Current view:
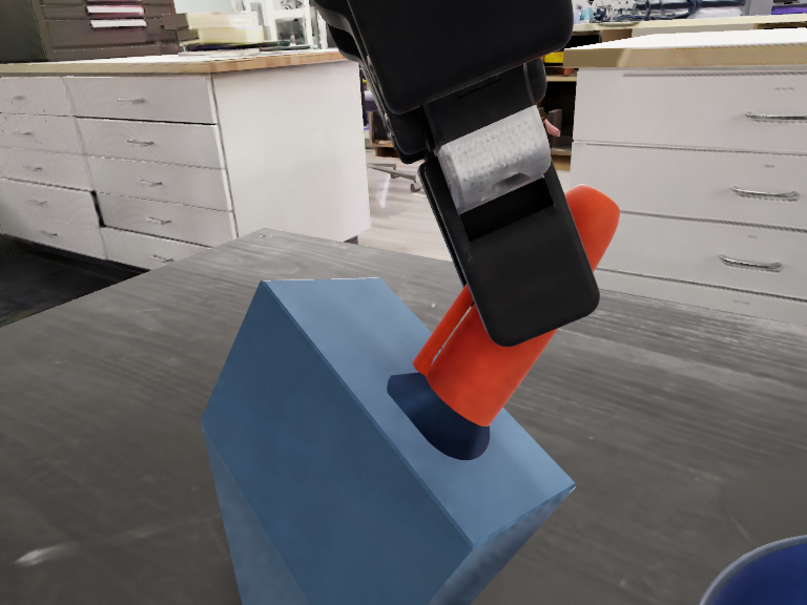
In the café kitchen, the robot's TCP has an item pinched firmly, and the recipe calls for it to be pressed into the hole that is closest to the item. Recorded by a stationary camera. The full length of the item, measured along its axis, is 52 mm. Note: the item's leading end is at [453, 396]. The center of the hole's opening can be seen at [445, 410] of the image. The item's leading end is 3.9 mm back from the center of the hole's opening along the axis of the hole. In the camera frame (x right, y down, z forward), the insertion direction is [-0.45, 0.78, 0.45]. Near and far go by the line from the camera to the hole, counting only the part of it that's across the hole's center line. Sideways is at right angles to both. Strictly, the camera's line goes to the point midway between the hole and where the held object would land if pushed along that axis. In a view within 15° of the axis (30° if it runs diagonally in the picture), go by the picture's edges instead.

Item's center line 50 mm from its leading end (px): [594, 200]
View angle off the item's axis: 77°
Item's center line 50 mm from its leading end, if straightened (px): [589, 197]
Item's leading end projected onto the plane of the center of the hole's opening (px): [444, 408]
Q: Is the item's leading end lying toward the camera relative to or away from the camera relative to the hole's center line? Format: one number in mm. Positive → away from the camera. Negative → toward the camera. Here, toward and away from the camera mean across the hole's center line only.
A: 0
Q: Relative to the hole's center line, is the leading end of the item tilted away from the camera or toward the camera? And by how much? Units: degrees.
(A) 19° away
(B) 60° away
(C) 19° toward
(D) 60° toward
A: C
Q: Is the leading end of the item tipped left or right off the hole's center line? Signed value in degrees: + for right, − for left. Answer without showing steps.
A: -1
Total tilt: 19°
